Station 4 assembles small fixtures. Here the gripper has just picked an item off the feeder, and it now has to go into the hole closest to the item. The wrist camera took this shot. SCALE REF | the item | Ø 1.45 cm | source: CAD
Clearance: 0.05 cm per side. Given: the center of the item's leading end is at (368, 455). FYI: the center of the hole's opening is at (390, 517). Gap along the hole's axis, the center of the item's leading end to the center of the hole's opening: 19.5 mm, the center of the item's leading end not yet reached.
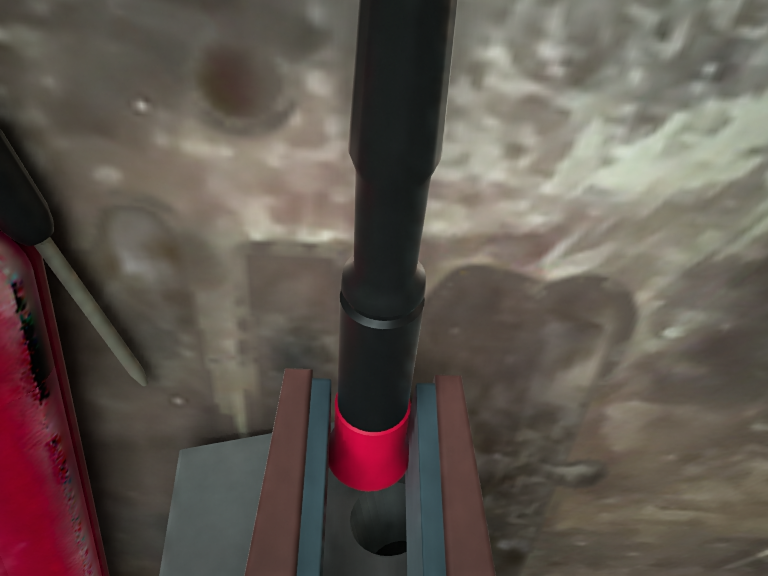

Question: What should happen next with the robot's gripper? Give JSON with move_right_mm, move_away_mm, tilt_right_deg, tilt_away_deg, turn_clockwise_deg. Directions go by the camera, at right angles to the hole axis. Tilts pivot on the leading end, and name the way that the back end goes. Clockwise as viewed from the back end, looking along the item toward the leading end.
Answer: {"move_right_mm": 1.6, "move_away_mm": -0.2, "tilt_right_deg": -9, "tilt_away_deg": 8, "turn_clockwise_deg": 0}
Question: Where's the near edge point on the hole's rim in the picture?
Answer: (398, 554)
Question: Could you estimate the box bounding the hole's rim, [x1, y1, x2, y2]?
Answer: [349, 482, 430, 556]
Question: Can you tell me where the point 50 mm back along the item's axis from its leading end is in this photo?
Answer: (388, 230)
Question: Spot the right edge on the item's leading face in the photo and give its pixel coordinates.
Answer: (409, 449)
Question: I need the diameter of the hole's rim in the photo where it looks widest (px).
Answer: 82 px
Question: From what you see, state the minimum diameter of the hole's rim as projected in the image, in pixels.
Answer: 73 px
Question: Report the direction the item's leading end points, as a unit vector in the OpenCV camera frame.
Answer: [-0.06, 0.71, 0.70]
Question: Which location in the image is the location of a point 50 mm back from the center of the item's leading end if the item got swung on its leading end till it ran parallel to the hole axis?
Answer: (314, 205)
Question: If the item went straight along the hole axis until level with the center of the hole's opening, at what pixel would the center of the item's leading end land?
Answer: (381, 518)
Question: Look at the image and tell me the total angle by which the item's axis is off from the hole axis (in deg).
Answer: 12°
